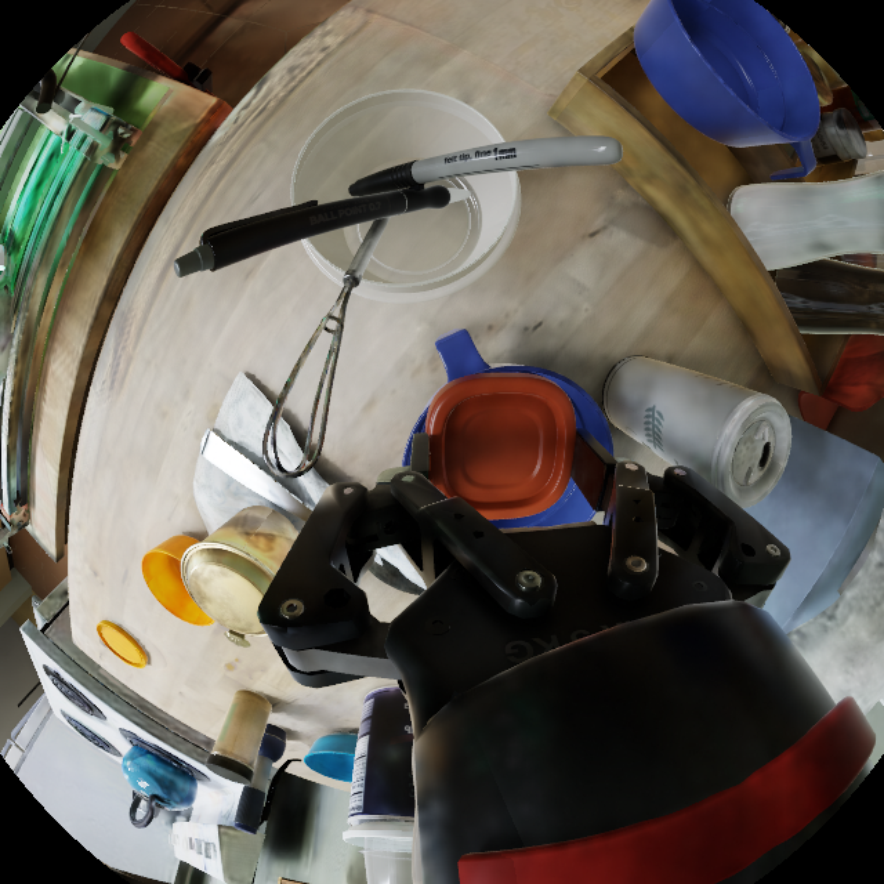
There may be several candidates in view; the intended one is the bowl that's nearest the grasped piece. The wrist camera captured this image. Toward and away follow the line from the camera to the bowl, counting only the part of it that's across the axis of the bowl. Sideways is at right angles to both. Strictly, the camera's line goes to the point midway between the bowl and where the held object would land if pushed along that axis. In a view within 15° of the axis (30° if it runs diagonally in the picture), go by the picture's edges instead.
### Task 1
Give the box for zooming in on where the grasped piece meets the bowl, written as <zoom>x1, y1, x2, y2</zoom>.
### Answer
<zoom>230, 190, 680, 640</zoom>
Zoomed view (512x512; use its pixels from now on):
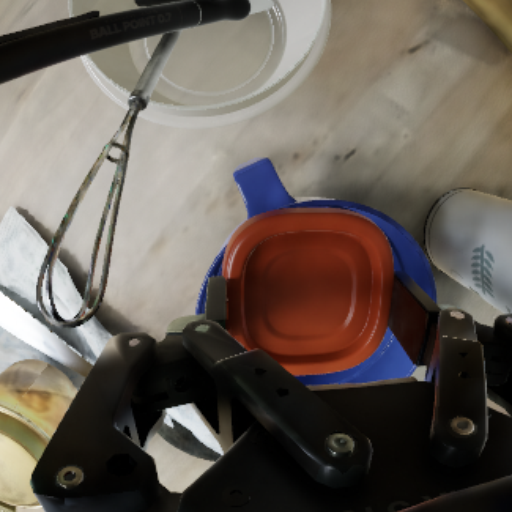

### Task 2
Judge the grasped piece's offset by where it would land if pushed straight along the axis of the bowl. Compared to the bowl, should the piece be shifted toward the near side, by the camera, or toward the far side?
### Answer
Toward the far side, 17.9 mm.

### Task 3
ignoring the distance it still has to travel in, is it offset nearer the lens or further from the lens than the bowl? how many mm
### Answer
nearer the lens, 17.9 mm

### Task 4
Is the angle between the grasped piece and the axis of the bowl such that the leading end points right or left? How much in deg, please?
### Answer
1° left
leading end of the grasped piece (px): (307, 292)
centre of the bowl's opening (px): (322, 327)
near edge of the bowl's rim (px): (267, 220)
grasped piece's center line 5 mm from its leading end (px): (310, 297)
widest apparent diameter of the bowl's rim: 238 px
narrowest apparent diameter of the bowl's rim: 211 px
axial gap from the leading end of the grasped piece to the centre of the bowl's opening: 0.0020 m
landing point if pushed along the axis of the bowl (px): (306, 290)
